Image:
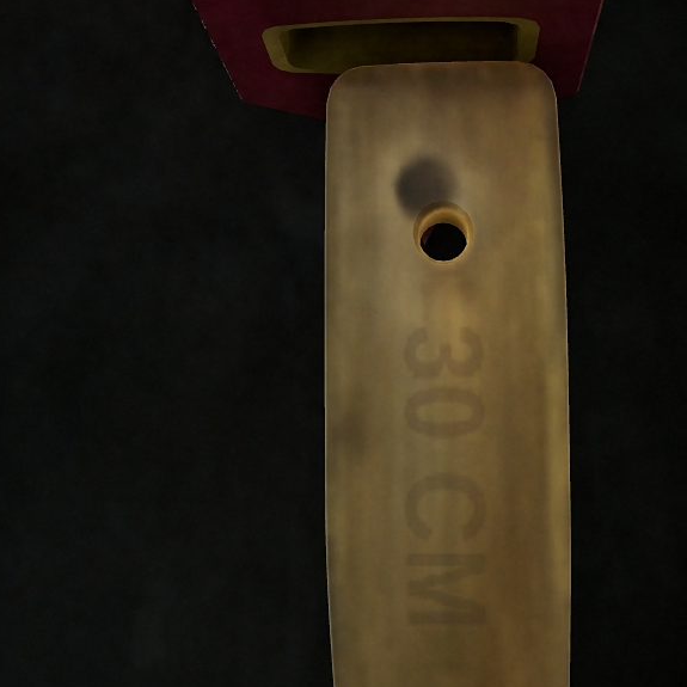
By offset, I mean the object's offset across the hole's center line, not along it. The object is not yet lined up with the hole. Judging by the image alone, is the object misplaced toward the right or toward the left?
Toward the right
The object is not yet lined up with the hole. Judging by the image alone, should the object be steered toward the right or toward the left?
Toward the left
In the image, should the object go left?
Yes
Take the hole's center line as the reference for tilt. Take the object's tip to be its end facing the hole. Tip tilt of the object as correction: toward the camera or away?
As correction, the tip should be tilted 6.5° away from the camera.
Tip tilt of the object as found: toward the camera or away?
As found, the tip is tilted 6.5° toward the camera.
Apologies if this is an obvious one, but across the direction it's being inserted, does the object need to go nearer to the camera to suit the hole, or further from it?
nearer
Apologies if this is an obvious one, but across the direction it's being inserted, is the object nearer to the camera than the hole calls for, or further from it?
further
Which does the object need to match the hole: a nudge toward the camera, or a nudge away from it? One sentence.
It needs a nudge toward the camera.
